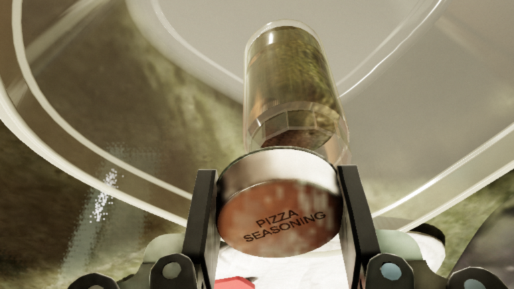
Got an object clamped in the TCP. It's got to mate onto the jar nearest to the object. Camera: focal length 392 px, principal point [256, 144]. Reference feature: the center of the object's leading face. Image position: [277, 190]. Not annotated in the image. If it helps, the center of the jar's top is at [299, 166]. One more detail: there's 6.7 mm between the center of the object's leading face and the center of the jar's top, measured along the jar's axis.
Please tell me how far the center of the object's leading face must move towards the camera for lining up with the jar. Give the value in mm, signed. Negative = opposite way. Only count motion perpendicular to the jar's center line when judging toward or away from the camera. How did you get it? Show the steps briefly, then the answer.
Leading end at [277, 190], jar at [299, 166]
Gap along the axis ≈ 6.7 mm
Pushed straight on, it lands at [276, 177]
Its miss has a component of 8.0 px away from the camera
Scale that way ≈ 1.92 px/mm
Offset = 8.0 / 1.92 = 4.2 mm
Final answer: +4.2
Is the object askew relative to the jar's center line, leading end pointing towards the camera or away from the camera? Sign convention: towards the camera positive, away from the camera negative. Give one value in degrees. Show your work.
If it were straight, the object would be seen about 48° from end-on
It's seen about 49° from end-on
Its tail end leans 49 - 48 = 1° away from the camera, so its leading end points towards the camera
Final answer: +1
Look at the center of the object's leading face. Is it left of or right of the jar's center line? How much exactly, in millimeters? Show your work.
Leading end at [277, 190], jar at [299, 166]
Gap along the axis ≈ 6.7 mm
Pushed straight on, it lands at [276, 177]
Its miss has a component of 24.6 px left
Scale that way ≈ 2.73 px/mm
Offset = 24.6 / 2.73 = 9.0 mm
Final answer: 9.0 mm left
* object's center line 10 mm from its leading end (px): [279, 212]
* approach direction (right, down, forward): [-0.02, -0.66, 0.75]
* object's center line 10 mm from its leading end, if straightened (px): [279, 212]
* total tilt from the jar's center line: 1°
